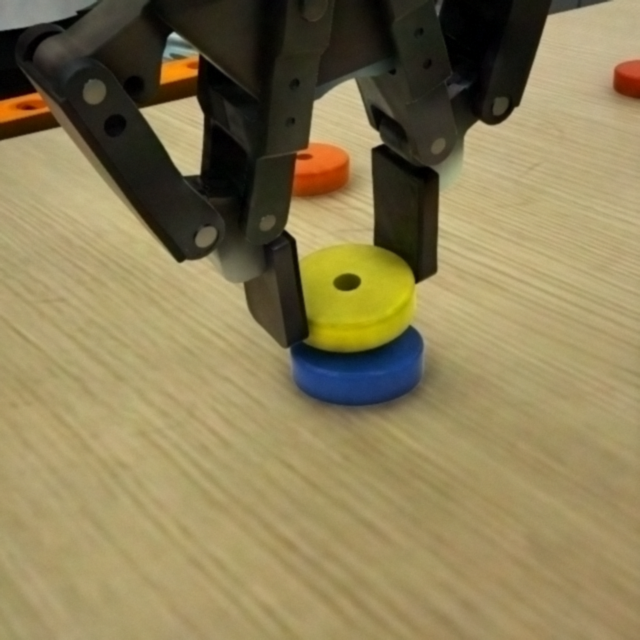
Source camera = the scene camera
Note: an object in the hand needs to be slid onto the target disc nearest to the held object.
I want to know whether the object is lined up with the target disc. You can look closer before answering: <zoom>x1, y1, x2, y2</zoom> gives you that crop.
<zoom>230, 160, 520, 450</zoom>
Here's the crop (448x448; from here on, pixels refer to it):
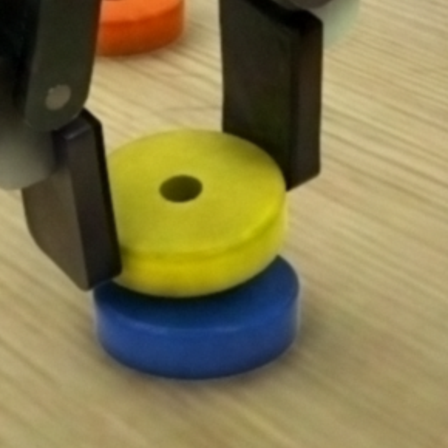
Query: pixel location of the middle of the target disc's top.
(195,280)
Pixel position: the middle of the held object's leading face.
(186,232)
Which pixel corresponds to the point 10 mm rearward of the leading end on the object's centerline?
(182,189)
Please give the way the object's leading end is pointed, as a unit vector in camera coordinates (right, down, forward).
[0.09, 0.76, 0.64]
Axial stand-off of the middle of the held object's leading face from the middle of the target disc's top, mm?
6.7 mm
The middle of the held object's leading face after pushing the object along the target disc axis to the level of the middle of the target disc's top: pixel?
(187,265)
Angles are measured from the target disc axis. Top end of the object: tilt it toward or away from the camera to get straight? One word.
away
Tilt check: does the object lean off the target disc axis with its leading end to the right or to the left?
Right
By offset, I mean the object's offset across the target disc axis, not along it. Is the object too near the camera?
No
